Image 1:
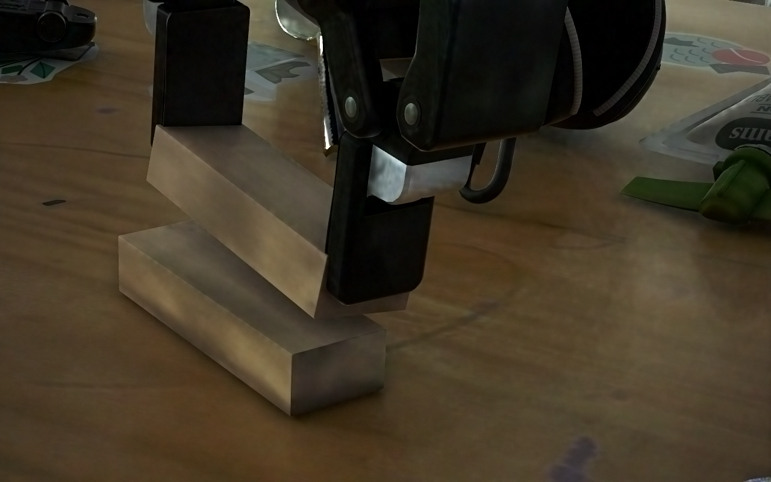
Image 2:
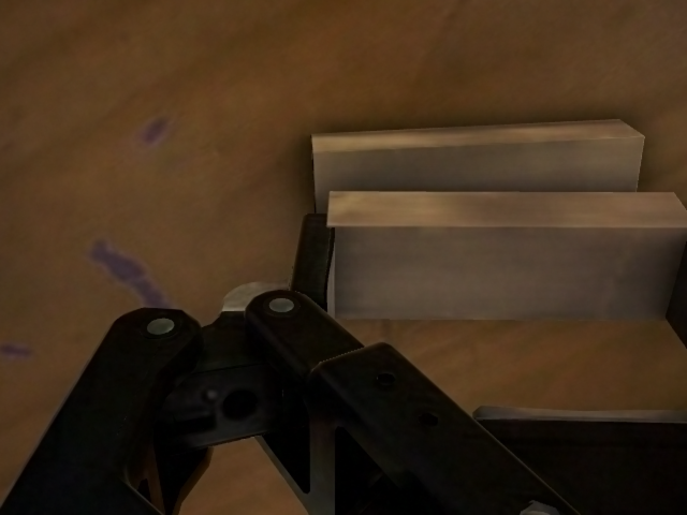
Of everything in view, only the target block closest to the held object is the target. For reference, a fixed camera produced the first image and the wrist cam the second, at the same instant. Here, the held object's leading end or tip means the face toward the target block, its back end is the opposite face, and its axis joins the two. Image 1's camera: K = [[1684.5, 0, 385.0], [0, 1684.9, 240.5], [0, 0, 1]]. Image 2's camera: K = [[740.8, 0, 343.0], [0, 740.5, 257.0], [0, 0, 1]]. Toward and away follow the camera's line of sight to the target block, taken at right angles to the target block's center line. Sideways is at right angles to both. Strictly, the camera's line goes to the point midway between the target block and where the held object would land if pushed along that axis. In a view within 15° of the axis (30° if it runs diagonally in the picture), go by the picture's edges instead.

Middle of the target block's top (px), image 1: x=245, y=279
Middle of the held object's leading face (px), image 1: x=269, y=242
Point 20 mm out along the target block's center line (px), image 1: x=246, y=197
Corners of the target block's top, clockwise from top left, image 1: x=116, y=235, x=206, y=215, x=389, y=328, x=291, y=356
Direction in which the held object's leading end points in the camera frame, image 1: [-0.21, 0.91, 0.36]
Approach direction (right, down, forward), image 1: [-0.04, 0.92, 0.38]
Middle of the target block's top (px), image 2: x=477, y=195
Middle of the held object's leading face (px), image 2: x=494, y=238
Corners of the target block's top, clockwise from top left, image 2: x=310, y=150, x=647, y=134, x=631, y=236, x=315, y=253
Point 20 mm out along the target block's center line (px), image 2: x=499, y=230
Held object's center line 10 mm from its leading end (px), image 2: x=501, y=263
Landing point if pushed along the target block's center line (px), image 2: x=487, y=227
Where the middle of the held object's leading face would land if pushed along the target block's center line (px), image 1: x=268, y=267
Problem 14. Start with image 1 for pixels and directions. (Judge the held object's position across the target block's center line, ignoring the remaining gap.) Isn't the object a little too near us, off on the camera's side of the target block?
No
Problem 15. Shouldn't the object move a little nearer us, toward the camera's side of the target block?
Yes
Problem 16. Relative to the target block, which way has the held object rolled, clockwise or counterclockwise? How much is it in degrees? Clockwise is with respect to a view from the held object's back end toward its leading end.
1° clockwise
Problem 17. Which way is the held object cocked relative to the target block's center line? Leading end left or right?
Left
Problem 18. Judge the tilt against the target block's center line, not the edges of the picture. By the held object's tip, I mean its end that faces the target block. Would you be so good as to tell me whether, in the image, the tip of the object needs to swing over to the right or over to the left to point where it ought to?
It needs to swing 10° over to the right.
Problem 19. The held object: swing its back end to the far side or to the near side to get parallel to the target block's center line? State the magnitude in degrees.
0°
